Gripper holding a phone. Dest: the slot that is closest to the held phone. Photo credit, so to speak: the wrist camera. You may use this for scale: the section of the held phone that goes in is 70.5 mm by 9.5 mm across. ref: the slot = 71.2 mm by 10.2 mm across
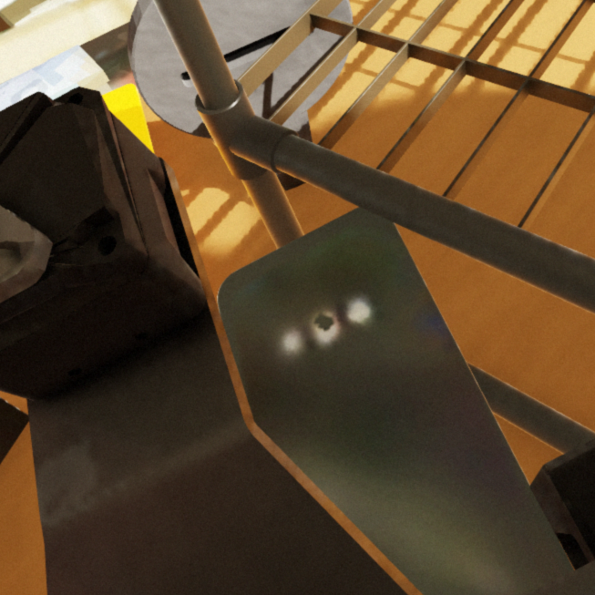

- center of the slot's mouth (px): (248, 53)
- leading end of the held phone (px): (300, 244)
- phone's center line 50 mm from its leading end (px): (337, 354)
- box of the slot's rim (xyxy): [179, 17, 315, 88]
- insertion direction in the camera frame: [-0.34, -0.65, 0.68]
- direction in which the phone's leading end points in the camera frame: [-0.25, -0.57, 0.78]
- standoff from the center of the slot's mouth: 120.4 mm
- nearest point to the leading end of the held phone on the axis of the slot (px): (336, 230)
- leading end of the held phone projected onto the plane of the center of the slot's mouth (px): (220, 62)
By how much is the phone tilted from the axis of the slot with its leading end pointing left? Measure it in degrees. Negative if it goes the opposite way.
-3
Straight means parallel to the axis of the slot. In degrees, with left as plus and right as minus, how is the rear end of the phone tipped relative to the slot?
+3°
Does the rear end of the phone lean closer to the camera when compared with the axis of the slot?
yes
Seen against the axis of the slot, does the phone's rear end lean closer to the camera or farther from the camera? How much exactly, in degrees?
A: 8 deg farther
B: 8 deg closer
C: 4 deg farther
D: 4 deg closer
B
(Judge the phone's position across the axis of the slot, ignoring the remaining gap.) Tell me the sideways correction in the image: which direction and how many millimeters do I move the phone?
Right, 14.8 mm
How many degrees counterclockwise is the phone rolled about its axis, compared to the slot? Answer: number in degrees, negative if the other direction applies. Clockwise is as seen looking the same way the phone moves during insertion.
8
